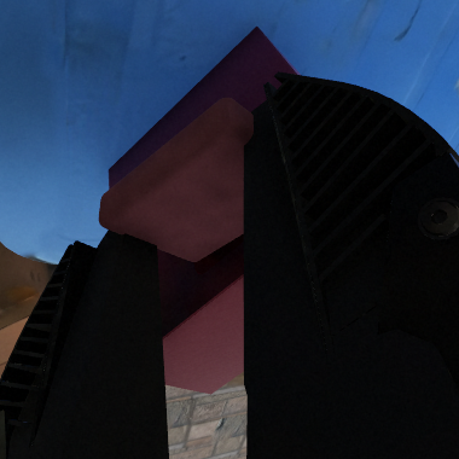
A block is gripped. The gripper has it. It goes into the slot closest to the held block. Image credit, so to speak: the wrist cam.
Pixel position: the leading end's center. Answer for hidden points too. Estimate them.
(251, 215)
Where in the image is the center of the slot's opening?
(252, 208)
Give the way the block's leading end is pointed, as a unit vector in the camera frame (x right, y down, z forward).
[0.66, 0.44, 0.61]
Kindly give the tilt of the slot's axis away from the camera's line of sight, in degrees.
47
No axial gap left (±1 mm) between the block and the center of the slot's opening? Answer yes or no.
no
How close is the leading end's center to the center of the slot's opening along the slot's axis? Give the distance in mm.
6.3 mm
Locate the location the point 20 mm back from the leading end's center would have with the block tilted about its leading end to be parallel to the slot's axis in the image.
(207, 187)
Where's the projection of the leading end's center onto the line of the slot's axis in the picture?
(240, 201)
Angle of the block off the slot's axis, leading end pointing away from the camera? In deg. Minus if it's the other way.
-1
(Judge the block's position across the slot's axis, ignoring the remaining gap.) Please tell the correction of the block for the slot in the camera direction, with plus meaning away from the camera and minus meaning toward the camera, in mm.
+7.9 mm
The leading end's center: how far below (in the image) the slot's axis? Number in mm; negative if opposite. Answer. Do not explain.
+2.0
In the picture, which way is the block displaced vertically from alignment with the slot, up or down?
Down
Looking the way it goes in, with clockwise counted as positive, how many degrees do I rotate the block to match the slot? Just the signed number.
-12
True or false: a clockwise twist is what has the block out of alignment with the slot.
True
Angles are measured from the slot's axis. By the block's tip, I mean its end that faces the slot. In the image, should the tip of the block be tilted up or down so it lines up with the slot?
down
